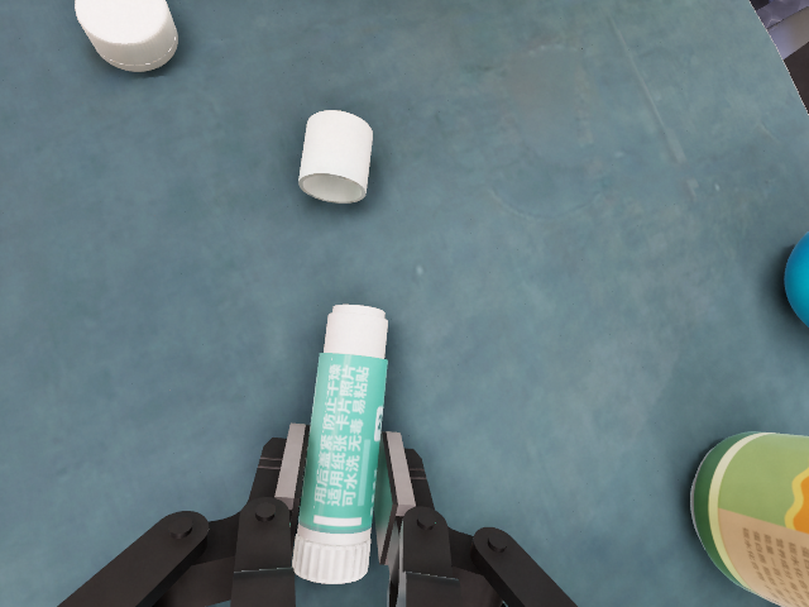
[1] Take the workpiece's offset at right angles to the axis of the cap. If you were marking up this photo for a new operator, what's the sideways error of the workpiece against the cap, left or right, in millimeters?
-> Right, 15 mm

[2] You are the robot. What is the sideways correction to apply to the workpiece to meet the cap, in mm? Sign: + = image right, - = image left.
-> -15 mm
